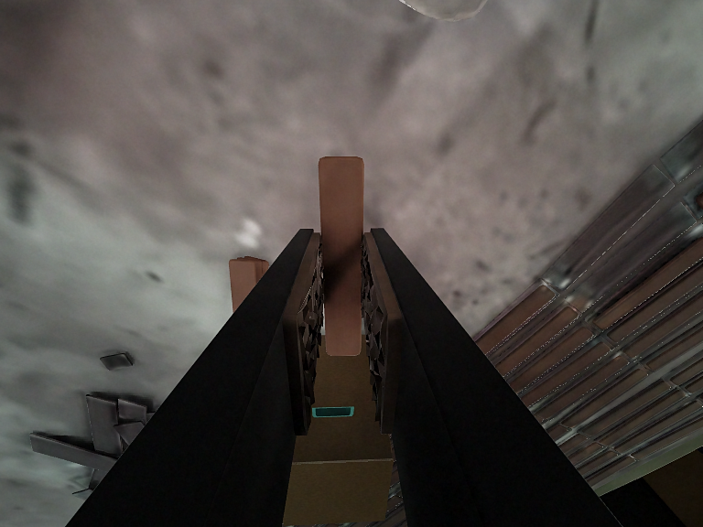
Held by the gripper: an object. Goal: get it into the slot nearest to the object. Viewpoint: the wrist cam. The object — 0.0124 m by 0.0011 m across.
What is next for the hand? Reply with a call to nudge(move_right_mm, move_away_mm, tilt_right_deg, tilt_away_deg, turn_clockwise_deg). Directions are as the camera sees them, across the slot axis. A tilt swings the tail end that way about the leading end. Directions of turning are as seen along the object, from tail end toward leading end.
nudge(-4.0, 2.3, 1, -4, -2)

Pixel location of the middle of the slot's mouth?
[333, 411]

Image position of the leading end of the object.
[343, 355]

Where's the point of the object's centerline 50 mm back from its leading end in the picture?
[341, 215]

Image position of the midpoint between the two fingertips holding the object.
[342, 269]

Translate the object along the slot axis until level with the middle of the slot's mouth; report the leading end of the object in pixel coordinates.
[342, 416]

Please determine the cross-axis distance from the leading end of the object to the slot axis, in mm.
4.6 mm
